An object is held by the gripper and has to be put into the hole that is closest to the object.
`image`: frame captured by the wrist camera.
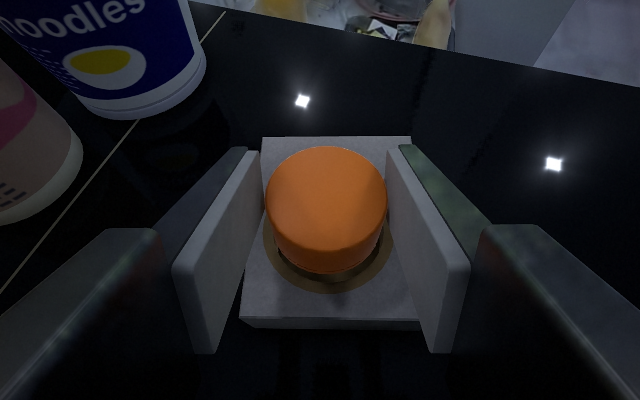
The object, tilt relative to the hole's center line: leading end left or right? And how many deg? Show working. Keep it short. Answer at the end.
Leading end at (326, 222)
10 mm back along its center line: (326, 206)
If it were straight, that would be at (325, 207)
The difference has a component of 0.5 px right
At about 3.62 px/mm, that's 0.5 / 3.62 = 0.1 mm
Its tail end leans asin(0.1 / 10) = 1° that way, so its leading end points left
Answer: Left, 1 degree

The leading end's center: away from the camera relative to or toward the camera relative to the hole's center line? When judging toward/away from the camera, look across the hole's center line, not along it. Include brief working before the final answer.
Leading end at (326, 222), hole at (328, 227)
Gap along the axis ≈ 11.1 mm
Pushed straight in, it lands at (326, 235)
Its miss has a component of 8.5 px toward the camera
Scale that way ≈ 2.76 px/mm
Offset = 8.5 / 2.76 = 3.1 mm
Answer: Toward

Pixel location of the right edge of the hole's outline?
(383, 225)

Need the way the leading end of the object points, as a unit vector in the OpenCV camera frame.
[0.02, 0.48, 0.87]

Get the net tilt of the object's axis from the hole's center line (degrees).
1 degree
